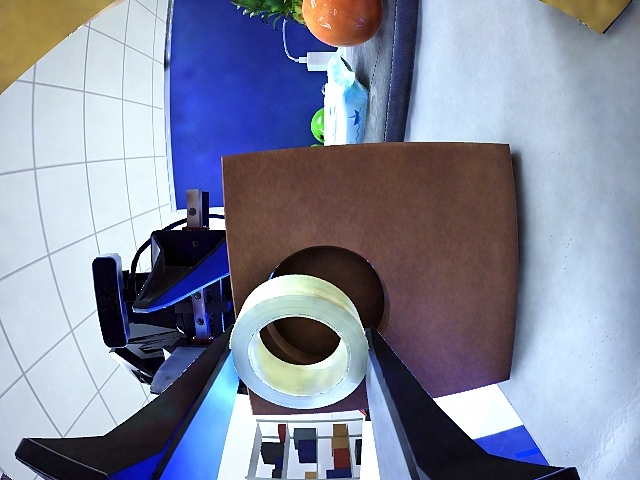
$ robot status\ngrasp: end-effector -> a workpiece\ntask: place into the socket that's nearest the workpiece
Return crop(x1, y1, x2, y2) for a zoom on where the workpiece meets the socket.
crop(210, 140, 550, 480)
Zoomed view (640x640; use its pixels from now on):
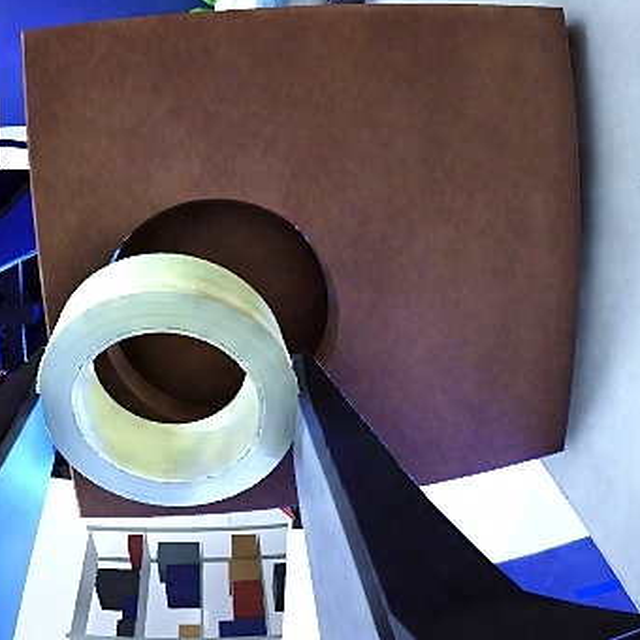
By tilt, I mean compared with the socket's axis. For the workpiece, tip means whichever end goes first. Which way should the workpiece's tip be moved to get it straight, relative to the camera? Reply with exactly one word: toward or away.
away
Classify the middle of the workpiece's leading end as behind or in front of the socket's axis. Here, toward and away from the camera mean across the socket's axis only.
Behind
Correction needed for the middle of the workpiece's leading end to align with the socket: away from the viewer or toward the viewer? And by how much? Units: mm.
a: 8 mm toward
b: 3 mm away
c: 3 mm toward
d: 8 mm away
a
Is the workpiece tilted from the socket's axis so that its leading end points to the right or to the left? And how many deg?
1.1° left
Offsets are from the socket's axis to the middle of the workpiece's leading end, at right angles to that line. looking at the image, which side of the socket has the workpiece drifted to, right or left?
left
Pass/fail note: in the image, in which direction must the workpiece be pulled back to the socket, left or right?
Right
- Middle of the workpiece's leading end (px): (169, 360)
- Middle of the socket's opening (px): (219, 320)
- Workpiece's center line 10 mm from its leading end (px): (167, 388)
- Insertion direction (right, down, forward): [0.00, -0.05, 1.00]
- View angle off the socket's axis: 16.1°
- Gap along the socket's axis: 4 mm
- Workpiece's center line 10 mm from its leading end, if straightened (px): (166, 379)
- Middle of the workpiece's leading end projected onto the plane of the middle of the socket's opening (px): (170, 353)
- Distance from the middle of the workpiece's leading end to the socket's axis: 12 mm
